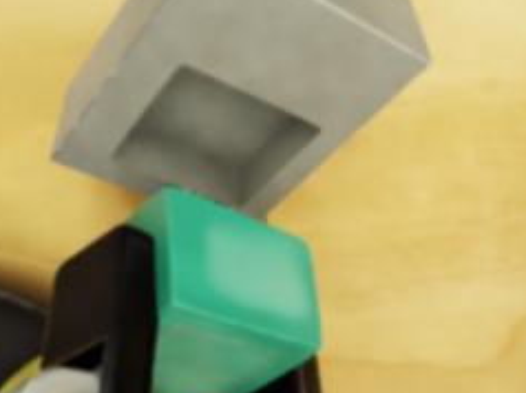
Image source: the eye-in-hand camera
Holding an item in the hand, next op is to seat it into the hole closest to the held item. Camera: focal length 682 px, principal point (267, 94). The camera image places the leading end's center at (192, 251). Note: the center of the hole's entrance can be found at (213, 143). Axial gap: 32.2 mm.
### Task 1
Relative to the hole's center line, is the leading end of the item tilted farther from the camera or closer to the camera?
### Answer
closer
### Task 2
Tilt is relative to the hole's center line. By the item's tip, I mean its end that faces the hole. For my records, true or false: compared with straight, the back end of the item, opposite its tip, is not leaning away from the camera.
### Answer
False
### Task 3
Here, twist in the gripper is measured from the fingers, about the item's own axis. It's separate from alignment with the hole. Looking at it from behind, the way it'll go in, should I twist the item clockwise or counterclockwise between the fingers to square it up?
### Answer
clockwise
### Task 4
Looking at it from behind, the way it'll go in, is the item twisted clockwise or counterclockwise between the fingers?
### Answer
counterclockwise
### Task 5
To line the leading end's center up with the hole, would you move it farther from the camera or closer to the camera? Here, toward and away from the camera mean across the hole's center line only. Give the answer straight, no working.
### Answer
farther
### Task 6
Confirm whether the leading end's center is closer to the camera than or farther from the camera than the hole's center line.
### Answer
closer
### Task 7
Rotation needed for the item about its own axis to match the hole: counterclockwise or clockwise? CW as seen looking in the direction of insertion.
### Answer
counterclockwise
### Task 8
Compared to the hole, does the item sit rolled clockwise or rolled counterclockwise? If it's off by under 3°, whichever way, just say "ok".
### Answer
clockwise
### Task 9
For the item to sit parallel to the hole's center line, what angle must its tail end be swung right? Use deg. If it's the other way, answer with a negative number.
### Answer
-1
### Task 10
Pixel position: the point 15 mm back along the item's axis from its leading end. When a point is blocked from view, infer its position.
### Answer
(192, 320)
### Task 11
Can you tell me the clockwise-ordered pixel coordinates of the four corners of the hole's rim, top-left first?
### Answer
(182, 61), (323, 128), (239, 210), (105, 158)
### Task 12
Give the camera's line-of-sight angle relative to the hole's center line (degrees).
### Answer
47
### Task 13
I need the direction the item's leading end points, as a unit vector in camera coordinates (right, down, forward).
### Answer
[-0.07, -0.71, 0.70]
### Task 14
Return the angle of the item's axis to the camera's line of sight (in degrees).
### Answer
58
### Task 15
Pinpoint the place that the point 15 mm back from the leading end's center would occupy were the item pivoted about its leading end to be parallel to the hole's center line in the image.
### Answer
(190, 318)
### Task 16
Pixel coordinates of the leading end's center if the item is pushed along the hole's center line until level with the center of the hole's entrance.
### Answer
(196, 137)
